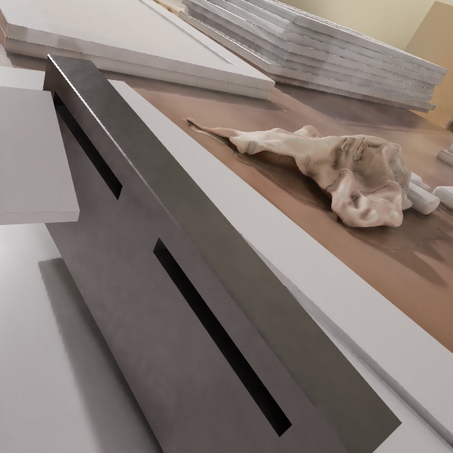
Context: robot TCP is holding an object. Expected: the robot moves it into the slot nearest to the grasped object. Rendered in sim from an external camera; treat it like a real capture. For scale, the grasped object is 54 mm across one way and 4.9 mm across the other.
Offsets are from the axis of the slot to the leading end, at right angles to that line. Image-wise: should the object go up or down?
Up
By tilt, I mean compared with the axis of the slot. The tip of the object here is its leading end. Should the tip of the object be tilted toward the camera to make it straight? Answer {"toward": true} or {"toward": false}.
{"toward": false}
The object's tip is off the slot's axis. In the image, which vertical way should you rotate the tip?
Up
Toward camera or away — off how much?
2 mm toward the camera.
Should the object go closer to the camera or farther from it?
Farther
